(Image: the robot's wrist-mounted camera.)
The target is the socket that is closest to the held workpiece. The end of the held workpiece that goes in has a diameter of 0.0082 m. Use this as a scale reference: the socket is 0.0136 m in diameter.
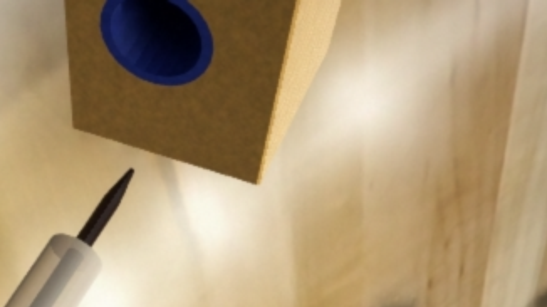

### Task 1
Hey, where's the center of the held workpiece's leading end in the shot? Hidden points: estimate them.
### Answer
(132, 170)

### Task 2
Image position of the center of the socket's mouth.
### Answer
(155, 37)

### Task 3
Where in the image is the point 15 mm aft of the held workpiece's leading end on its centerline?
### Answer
(79, 248)

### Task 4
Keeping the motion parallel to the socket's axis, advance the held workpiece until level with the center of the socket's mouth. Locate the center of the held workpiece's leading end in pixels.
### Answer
(173, 99)

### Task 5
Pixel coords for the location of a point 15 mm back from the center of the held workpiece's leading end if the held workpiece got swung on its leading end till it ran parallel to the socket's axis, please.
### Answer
(85, 250)

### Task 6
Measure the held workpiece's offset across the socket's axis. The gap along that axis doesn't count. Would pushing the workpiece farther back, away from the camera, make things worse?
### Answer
Yes

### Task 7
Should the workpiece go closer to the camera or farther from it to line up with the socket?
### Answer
Closer

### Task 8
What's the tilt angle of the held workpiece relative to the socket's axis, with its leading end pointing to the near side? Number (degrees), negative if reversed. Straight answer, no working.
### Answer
2

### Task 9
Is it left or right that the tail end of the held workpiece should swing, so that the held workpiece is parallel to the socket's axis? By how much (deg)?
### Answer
3° right

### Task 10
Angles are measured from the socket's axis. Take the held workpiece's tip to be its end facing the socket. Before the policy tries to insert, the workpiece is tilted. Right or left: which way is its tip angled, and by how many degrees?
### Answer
Right, 3 degrees

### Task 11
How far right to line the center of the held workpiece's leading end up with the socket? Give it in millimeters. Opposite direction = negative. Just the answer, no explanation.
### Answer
-6.8

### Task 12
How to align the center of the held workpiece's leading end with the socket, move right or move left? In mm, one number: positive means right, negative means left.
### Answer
-6.8
